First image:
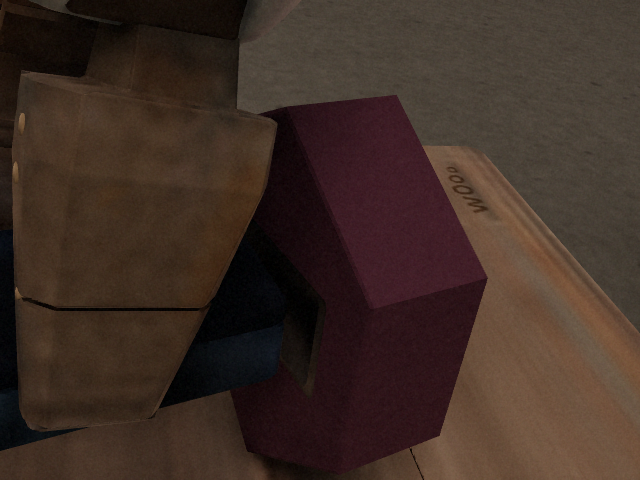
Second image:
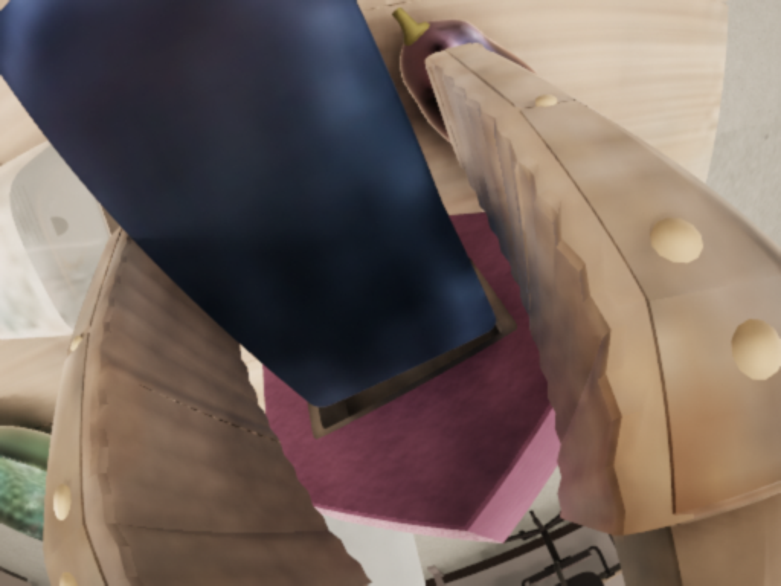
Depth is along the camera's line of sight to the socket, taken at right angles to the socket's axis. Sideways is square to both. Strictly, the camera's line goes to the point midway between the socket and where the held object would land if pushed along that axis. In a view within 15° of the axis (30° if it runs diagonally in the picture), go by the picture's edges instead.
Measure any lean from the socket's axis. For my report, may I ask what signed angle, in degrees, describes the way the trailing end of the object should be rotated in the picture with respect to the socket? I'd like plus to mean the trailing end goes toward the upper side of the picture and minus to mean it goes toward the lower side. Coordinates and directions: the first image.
-2°
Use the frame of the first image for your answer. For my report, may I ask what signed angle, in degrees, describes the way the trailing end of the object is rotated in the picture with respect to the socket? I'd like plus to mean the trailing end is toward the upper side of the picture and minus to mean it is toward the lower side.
+2°
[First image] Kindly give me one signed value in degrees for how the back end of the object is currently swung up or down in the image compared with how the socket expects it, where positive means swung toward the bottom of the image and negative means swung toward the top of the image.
-2°
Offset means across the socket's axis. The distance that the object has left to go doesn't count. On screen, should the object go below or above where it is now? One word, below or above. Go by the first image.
below
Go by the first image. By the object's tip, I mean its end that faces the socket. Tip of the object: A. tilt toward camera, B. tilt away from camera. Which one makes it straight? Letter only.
B
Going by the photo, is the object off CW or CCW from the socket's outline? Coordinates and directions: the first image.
It's off 2° CW.
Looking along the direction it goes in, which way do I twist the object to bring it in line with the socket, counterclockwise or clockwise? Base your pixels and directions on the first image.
Twist it 2° counterclockwise.
